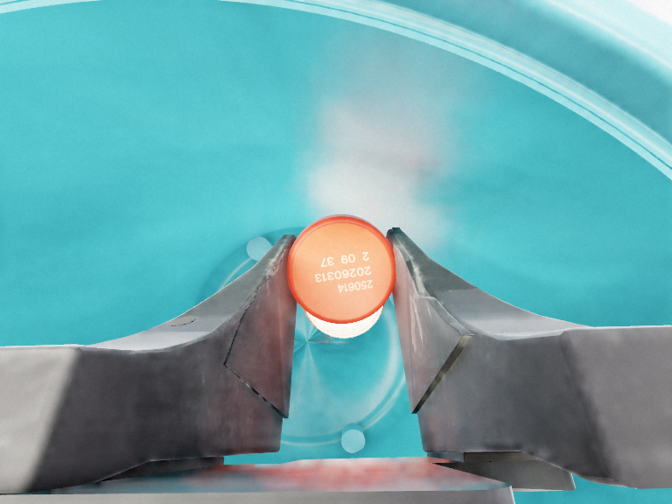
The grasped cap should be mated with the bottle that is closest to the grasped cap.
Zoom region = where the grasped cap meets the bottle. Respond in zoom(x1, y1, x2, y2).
zoom(260, 180, 490, 410)
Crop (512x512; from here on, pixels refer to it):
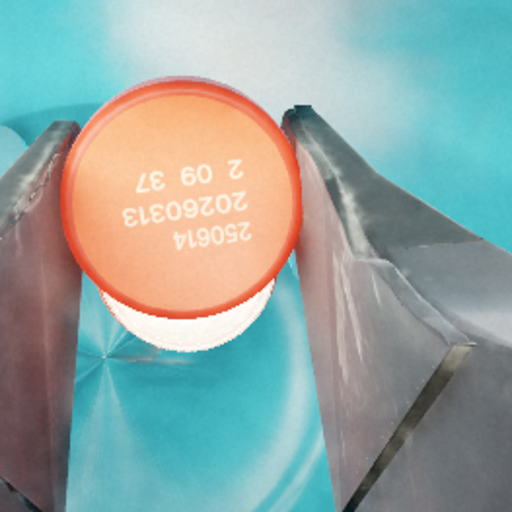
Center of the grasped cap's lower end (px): (181, 190)
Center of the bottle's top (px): (186, 265)
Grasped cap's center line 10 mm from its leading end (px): (182, 203)
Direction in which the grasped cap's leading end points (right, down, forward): [0.00, -0.16, 0.99]
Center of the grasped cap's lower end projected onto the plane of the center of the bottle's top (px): (179, 185)
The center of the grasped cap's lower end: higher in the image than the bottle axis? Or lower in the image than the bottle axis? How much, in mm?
16.3 mm higher
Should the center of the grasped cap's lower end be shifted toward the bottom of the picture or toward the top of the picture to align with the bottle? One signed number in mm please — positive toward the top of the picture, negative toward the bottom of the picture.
-16.3
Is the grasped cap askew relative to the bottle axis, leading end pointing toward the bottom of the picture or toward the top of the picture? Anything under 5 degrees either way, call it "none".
Up
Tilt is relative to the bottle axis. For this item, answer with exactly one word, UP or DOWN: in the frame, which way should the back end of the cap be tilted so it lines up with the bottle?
UP
